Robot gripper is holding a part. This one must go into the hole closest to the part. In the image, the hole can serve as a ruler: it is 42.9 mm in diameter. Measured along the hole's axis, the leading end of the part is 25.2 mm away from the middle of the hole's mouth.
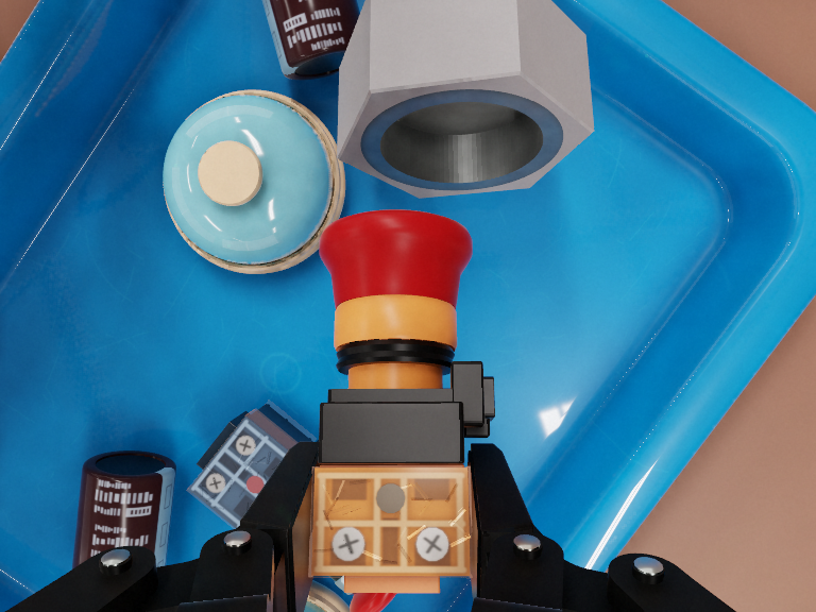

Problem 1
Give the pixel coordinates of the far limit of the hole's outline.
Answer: [458, 183]
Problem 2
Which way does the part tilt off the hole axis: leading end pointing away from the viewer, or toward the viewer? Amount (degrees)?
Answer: Toward, 1°
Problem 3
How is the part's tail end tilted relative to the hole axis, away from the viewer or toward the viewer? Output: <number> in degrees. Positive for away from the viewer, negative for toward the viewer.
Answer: 1
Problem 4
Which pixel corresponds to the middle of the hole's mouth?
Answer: [461, 147]
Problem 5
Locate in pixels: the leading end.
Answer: [396, 232]
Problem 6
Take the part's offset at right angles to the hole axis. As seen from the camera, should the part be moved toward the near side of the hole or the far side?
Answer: far
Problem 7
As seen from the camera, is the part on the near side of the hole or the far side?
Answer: near
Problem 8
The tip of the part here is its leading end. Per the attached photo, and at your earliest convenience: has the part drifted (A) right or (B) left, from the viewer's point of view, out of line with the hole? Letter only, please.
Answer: B
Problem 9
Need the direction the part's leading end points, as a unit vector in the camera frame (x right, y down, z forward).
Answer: [0.00, -0.97, 0.25]
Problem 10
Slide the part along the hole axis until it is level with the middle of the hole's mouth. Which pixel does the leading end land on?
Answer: [396, 142]
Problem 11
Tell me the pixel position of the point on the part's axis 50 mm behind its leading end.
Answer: [395, 434]
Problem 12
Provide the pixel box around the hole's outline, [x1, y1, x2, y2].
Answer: [380, 101, 543, 183]
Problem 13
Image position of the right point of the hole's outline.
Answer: [542, 145]
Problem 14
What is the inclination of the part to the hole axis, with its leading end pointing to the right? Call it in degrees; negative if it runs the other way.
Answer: 0
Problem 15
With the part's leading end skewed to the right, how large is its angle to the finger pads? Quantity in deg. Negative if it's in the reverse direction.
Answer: -1
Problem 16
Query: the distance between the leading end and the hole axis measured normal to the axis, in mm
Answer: 17.4 mm
